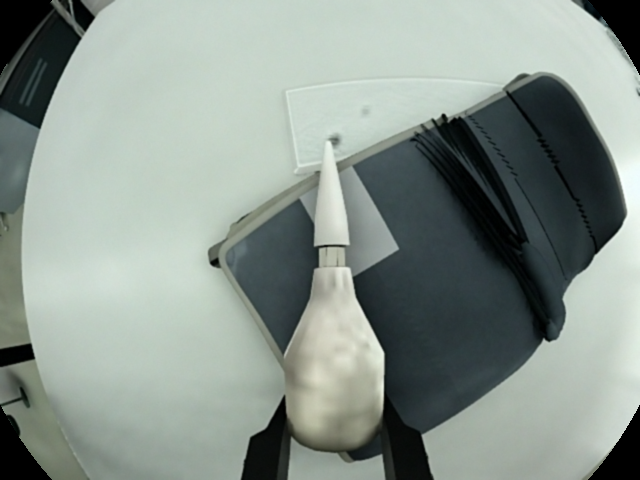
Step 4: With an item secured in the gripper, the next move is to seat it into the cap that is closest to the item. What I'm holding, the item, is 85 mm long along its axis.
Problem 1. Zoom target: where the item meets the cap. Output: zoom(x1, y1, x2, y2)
zoom(260, 190, 400, 330)
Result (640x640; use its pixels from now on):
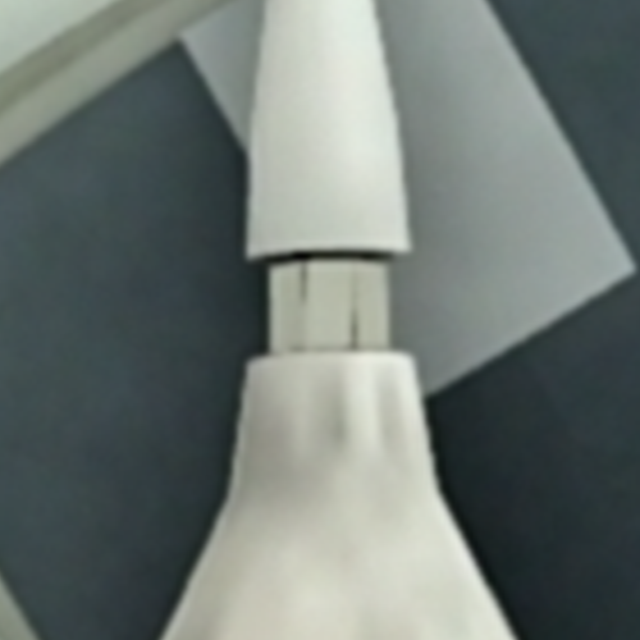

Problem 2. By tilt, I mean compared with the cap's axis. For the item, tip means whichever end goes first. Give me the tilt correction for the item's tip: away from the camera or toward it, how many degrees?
Toward the camera, 8°

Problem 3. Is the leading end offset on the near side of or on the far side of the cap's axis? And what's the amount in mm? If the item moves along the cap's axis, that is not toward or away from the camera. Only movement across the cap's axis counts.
Hard to tell from this view: probably between 11.0 mm to the near side and 12.0 mm to the far side. A closer look or another angle would help.

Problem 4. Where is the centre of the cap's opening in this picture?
(328, 256)

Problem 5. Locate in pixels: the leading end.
(328, 271)

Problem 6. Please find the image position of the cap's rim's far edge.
(329, 262)

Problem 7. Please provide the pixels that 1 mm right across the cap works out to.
10.3

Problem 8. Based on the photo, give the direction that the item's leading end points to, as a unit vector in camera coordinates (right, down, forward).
[-0.02, -0.97, 0.24]

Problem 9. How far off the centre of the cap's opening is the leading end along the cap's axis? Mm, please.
1.4 mm

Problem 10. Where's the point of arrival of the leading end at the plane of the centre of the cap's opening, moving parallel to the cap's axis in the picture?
(327, 256)

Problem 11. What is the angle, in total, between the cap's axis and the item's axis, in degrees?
8°
